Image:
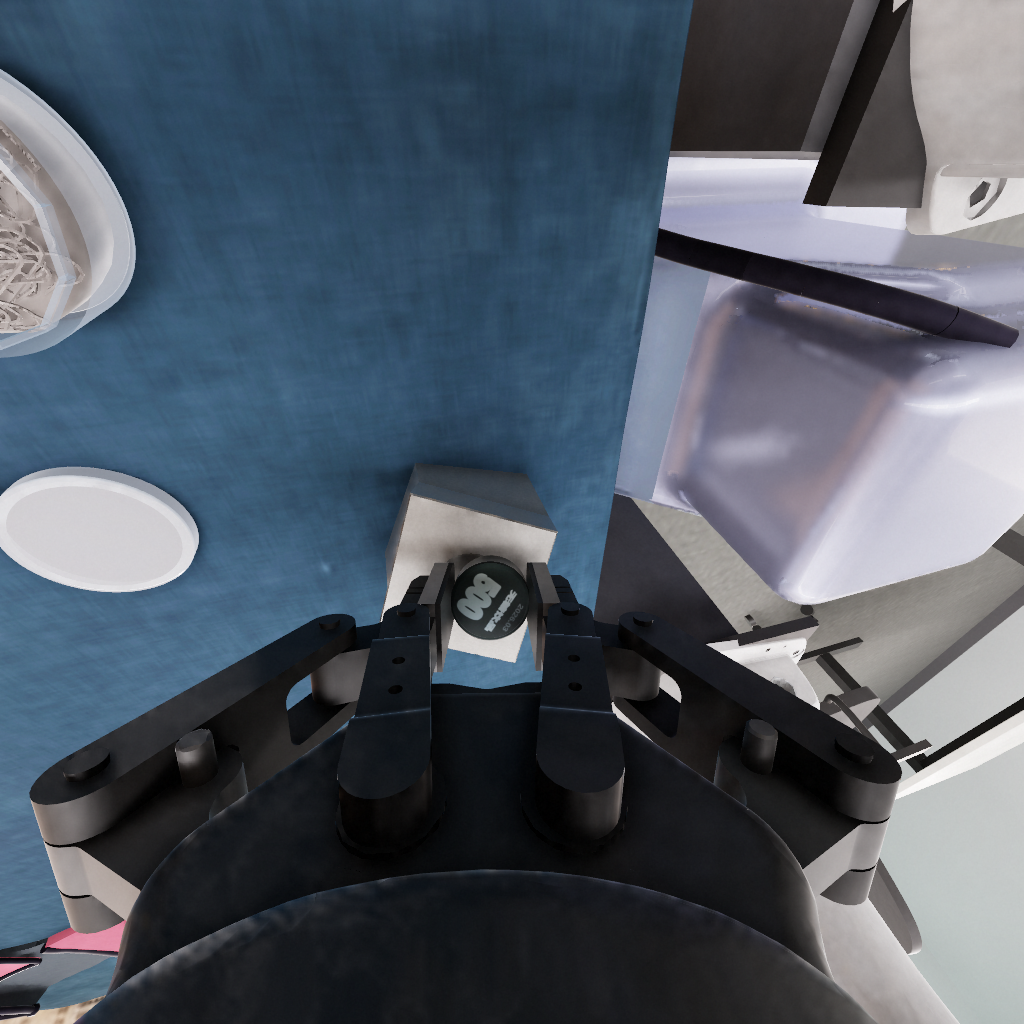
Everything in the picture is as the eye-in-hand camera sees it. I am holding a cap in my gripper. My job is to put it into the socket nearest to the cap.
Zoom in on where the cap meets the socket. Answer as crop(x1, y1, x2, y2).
crop(360, 430, 570, 640)
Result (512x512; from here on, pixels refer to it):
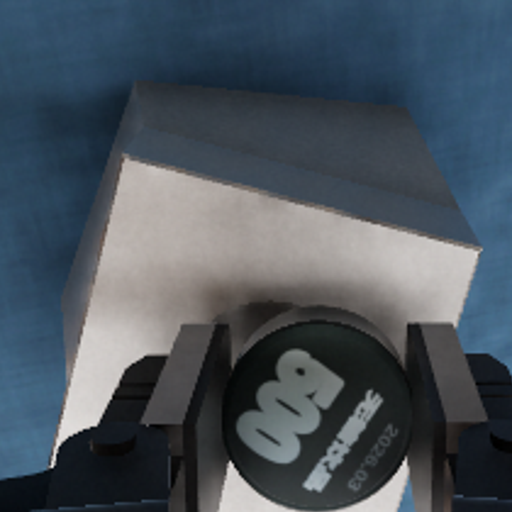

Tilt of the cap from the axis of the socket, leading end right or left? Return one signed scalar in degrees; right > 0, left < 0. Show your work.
Leading end at (318, 393)
10 mm back along its center line: (318, 409)
If it were straight, that would be at (319, 422)
The difference has a component of 1.8 px left
At about 6.76 px/mm, that's 1.8 / 6.76 = 0.3 mm
Its back end leans asin(0.3 / 10) = 2° that way, so its leading end points right
Answer: 2

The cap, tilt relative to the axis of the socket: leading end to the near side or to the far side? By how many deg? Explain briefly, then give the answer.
If it were straight, the cap would be seen about 25° from end-on
It's seen about 13° from end-on
Its back end leans 25 - 13 = 12° to the near side, so its leading end points to the far side
Answer: 12° to the far side
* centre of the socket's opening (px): (269, 386)
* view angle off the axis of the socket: 24°
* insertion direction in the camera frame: [-0.06, -0.24, 0.97]
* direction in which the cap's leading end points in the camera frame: [-0.04, -0.05, 1.00]
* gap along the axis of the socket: 3.2 mm
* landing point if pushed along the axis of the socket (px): (318, 385)
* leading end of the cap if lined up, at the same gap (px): (269, 395)
